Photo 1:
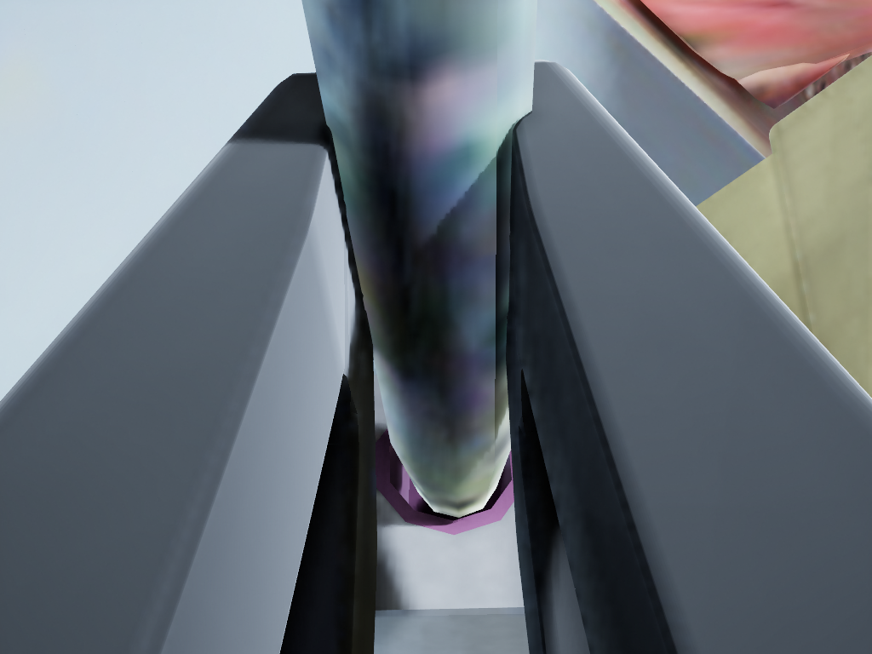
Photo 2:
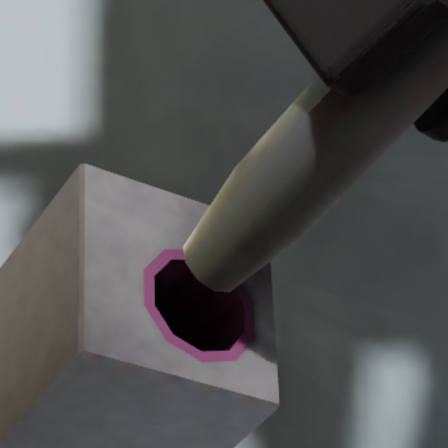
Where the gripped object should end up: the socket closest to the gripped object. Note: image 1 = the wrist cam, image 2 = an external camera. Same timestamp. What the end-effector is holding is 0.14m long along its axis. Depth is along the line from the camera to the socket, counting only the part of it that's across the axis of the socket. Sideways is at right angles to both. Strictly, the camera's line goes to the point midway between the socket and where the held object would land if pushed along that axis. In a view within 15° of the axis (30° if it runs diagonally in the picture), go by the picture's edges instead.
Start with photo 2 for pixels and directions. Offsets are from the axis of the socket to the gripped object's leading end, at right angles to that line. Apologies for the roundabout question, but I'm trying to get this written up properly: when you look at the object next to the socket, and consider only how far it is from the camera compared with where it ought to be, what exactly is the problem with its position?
It's too far from the camera
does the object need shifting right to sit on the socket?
yes
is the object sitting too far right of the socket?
no
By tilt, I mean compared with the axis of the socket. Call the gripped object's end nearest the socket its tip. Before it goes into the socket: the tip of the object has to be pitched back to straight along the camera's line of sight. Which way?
Away from the lens
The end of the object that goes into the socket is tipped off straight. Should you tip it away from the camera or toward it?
away
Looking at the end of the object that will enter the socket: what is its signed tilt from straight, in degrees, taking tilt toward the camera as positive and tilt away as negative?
9.2°
